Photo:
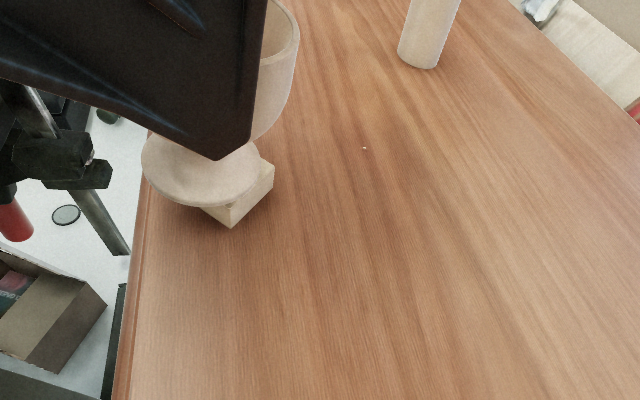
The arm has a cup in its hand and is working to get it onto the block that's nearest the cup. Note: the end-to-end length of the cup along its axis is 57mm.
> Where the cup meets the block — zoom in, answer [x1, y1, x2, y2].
[110, 30, 350, 270]
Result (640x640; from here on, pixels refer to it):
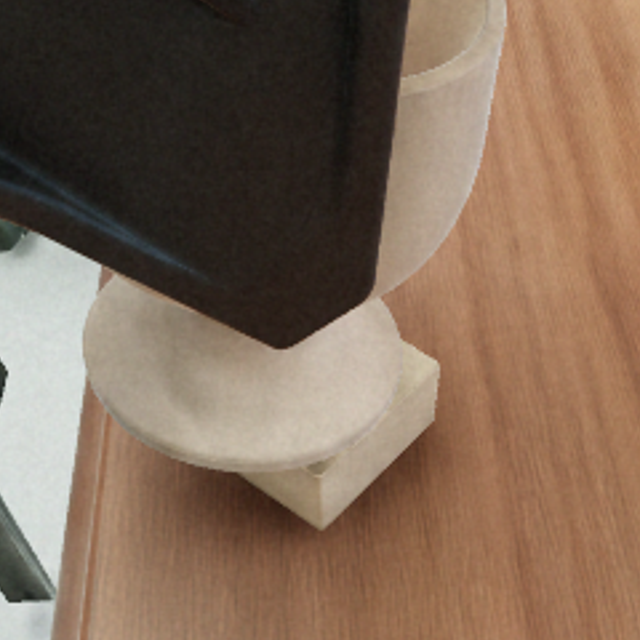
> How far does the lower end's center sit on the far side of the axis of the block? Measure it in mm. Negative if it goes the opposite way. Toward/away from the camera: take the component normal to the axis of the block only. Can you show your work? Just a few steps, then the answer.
Lower end at (251, 356), block at (308, 367)
Gap along the axis ≈ 6.7 mm
Pushed straight on, it lands at (254, 386)
Its miss has a component of 16.7 px towards the camera
Scale that way ≈ 5.11 px/mm
Offset = 16.7 / 5.11 = 3.3 mm
Answer: -3.3
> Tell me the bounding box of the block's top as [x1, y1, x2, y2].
[160, 272, 444, 479]
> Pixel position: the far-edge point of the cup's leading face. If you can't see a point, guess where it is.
(245, 254)
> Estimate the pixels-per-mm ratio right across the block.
6.8
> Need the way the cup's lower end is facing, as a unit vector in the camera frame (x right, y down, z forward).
[-0.28, 0.58, 0.76]
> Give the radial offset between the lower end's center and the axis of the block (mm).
8.5
